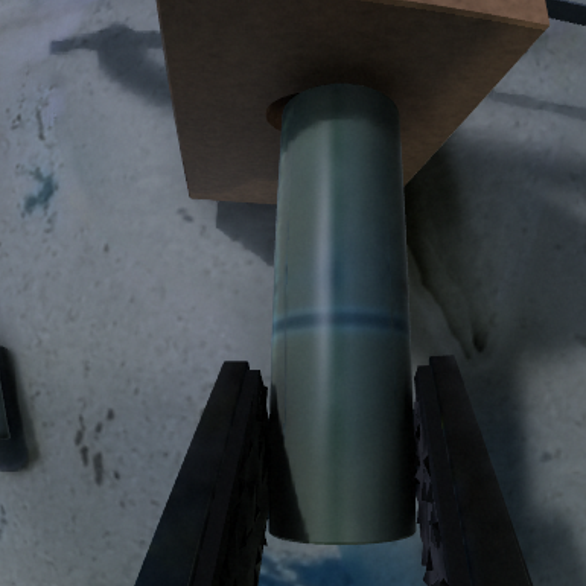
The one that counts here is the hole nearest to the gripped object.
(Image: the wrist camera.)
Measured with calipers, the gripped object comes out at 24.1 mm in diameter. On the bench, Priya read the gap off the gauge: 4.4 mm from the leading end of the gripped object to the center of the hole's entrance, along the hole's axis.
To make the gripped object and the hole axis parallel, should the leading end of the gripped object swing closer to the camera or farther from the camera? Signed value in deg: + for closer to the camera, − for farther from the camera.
+8
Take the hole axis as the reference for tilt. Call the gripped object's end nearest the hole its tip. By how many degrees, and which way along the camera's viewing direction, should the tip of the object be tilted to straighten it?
8° toward the camera
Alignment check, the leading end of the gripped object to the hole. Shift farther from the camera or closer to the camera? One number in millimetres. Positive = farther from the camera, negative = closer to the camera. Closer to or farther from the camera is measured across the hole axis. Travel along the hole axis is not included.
+9.8
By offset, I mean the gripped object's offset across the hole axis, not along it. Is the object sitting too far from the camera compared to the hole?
No
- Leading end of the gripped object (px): (340, 116)
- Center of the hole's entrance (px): (321, 117)
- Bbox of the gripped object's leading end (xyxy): [282, 81, 399, 146]
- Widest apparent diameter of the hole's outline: 112 px
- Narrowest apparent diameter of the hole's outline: 48 px
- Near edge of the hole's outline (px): (320, 91)
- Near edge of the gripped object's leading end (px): (342, 81)
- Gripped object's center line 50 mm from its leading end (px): (341, 362)
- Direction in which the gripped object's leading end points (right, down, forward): [-0.01, -0.89, 0.46]
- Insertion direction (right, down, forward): [0.00, -0.94, 0.34]
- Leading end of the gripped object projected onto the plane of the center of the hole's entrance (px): (341, 97)
